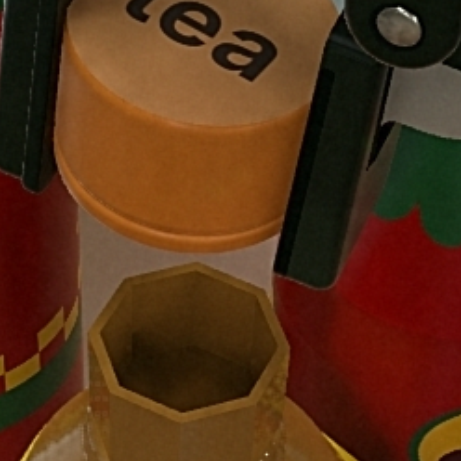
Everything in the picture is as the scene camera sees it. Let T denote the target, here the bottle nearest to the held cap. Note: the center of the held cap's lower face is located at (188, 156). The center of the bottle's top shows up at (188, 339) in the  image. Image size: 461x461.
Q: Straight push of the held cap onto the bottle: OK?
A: Not yet. Tilt the held cap's top 4° left, pivoting on its lower end. Move the held cap 4 mm toward the camera. Then push it straight on.
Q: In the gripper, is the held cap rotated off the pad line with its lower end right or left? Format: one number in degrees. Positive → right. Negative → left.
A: 1
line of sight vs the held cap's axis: 44°
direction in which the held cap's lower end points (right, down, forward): [-0.14, 0.59, 0.79]
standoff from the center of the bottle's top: 31 mm
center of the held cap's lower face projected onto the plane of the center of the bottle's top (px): (182, 317)
